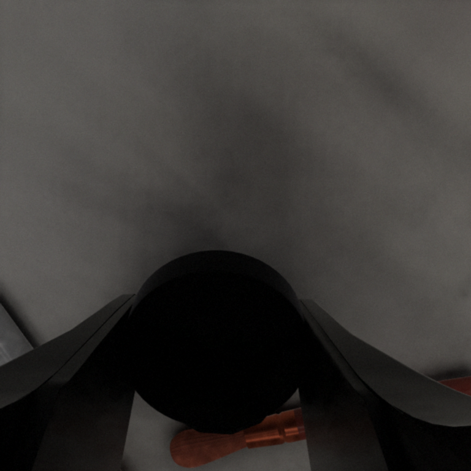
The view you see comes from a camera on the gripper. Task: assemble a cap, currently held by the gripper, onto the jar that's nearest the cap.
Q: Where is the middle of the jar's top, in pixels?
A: (220,381)
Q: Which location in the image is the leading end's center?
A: (217,327)
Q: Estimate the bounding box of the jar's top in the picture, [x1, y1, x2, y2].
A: [157, 324, 282, 434]
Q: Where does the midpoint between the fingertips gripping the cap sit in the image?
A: (217,292)
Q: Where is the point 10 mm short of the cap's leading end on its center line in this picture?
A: (216,349)
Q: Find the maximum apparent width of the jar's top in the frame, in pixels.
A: 126 px
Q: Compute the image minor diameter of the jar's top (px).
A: 109 px
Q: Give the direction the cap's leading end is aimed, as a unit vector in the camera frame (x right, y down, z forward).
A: [-0.01, -0.39, 0.92]
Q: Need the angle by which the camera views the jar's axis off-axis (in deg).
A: 33°
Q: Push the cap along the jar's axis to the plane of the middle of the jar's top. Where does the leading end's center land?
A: (218,302)
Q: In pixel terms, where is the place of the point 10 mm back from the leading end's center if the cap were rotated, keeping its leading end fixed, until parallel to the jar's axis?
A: (216,346)
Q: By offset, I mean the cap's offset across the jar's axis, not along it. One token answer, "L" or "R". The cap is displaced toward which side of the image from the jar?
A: L
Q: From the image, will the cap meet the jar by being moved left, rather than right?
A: No
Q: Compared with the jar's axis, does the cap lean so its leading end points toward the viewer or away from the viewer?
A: Toward
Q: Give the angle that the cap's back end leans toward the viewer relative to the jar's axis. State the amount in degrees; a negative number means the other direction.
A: -6
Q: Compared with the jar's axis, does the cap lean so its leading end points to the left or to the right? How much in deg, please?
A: 0°
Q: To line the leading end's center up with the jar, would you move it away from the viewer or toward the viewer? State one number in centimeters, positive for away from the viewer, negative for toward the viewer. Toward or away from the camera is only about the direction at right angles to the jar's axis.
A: 2.78
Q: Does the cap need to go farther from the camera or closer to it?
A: Farther from the camera, by 27.8 mm.
